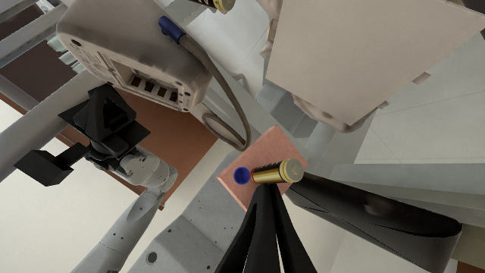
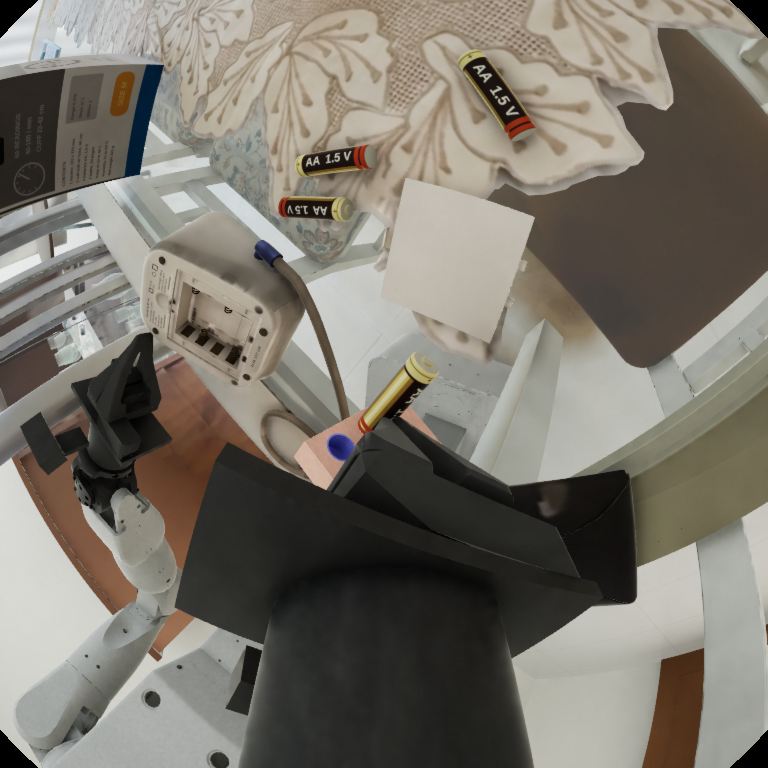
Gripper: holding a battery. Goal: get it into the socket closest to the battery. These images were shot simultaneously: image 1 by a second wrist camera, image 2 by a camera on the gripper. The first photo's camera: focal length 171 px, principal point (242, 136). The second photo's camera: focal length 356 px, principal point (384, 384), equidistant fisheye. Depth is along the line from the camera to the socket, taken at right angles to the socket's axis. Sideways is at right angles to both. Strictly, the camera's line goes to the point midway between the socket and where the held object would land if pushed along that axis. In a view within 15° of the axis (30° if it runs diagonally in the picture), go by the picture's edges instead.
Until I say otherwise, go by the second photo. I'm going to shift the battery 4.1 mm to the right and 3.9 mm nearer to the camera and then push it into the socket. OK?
No. That move goes the wrong way. Tilt the battery's back end 7° nearer to the camera, pivoting on its leading end. Move the battery 4.1 mm to the left and 3.9 mm nearer to the camera. Then slide it straight in.
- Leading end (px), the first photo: (257, 175)
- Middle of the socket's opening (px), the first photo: (242, 175)
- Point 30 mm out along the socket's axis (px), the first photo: (254, 177)
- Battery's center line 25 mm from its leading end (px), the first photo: (273, 173)
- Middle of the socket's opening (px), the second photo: (341, 447)
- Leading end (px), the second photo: (369, 428)
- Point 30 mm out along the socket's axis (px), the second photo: (366, 419)
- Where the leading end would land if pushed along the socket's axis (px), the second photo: (350, 448)
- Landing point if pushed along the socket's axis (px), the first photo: (247, 174)
